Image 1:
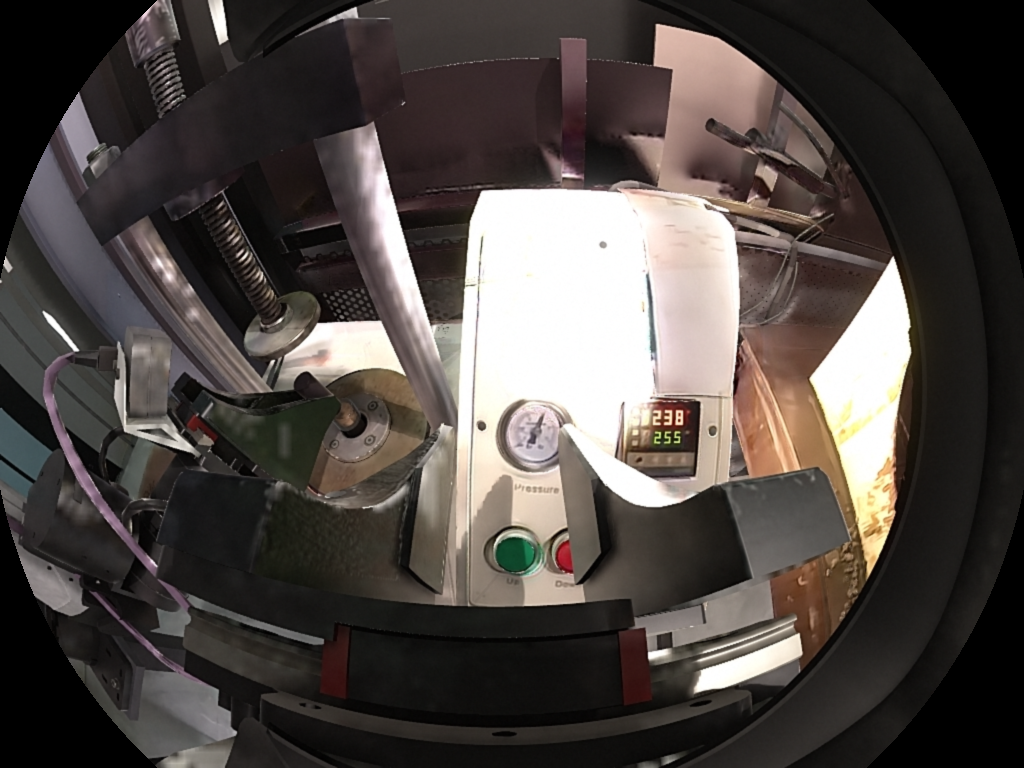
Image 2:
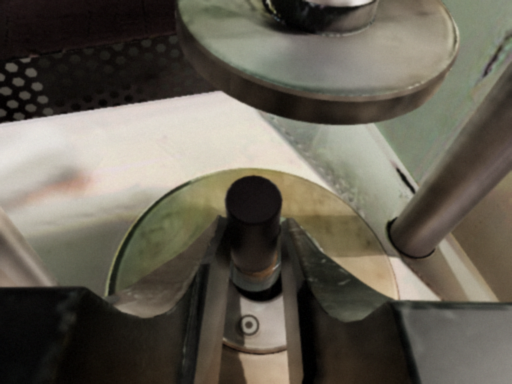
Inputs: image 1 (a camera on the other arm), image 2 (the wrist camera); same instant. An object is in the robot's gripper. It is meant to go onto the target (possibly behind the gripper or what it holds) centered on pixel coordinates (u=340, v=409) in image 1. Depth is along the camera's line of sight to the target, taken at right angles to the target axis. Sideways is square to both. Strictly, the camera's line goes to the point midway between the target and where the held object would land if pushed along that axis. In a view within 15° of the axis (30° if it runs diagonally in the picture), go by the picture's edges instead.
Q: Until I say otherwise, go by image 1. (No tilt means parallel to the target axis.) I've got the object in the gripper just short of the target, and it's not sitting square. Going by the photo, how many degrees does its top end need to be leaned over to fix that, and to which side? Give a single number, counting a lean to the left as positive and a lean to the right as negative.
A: -8°
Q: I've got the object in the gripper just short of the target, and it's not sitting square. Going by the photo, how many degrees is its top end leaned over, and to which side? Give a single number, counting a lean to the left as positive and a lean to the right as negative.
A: 8°
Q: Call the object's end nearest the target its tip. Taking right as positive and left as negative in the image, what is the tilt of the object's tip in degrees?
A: 8°
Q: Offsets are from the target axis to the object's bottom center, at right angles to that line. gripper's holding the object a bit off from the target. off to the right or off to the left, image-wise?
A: to the left
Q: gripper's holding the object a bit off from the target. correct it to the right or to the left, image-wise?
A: to the right
